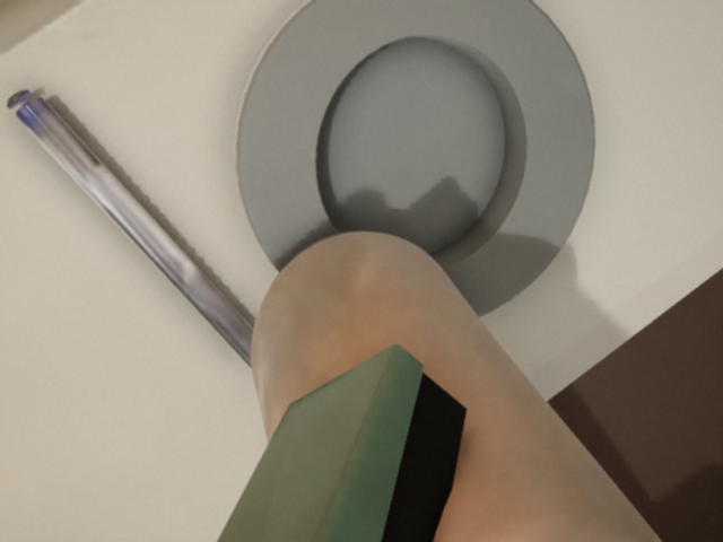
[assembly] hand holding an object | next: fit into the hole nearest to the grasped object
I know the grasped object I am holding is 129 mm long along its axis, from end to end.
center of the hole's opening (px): [423, 158]
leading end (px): [353, 333]
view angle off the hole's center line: 16 degrees
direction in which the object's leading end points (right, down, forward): [-0.18, -0.26, 0.95]
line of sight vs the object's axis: 22 degrees
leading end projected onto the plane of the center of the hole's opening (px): [351, 329]

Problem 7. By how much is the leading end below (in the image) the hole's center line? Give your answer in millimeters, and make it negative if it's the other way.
43.1

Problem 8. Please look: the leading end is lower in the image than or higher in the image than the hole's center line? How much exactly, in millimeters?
43.1 mm lower

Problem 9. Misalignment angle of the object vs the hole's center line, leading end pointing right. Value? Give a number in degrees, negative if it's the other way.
0

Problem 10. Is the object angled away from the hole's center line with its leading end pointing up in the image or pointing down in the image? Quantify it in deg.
0 degrees

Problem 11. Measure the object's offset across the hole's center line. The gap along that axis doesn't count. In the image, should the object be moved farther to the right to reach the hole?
Yes

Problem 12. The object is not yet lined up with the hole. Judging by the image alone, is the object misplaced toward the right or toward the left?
Toward the left
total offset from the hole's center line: 46.7 mm
